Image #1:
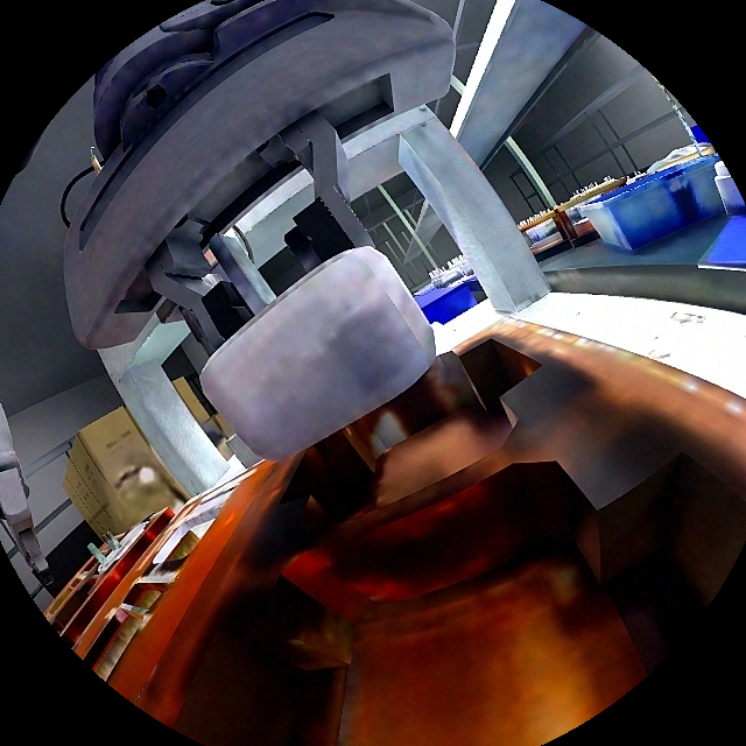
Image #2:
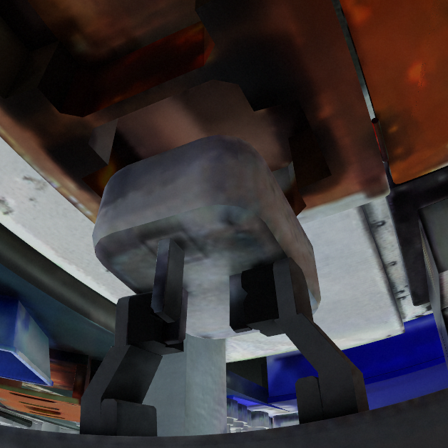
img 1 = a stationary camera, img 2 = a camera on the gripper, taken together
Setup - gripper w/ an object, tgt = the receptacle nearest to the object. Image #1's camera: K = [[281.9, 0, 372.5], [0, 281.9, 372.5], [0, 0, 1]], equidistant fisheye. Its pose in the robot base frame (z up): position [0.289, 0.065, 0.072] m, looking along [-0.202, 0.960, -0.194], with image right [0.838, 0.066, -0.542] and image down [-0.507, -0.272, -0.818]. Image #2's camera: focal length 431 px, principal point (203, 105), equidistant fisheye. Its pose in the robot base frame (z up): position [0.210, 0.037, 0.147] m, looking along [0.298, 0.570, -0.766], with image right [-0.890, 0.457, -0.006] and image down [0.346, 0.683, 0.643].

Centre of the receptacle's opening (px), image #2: (206, 179)
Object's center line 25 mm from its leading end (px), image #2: (216, 277)
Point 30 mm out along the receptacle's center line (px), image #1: (347, 343)
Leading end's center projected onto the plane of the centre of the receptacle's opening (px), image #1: (387, 420)
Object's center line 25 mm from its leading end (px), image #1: (311, 313)
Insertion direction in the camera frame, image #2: [0.01, -0.64, 0.77]

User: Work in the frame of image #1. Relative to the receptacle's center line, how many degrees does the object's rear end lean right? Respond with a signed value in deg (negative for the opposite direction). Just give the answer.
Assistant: -1.9

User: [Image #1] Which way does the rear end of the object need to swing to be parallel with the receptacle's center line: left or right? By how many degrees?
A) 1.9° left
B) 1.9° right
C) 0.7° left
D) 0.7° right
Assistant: B
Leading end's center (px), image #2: (217, 219)
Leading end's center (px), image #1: (355, 374)
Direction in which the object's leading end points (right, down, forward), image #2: [0.03, -0.58, 0.81]
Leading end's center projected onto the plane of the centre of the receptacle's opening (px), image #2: (216, 178)
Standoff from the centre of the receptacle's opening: 20 mm
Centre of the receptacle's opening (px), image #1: (396, 416)

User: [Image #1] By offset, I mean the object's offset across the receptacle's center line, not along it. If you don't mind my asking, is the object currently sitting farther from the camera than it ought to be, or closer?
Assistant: farther

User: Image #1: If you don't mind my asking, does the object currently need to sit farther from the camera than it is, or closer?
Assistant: closer

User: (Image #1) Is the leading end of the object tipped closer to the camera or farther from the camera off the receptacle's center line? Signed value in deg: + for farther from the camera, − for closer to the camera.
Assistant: 4.4

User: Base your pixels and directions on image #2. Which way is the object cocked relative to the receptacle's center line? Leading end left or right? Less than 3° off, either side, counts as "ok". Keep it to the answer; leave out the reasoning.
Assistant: ok

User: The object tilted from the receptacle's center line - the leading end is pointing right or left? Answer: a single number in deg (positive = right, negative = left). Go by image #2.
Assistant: 1.4

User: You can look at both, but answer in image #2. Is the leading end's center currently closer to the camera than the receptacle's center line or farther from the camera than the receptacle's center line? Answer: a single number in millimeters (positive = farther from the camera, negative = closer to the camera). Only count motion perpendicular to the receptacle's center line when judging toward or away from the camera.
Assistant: 0
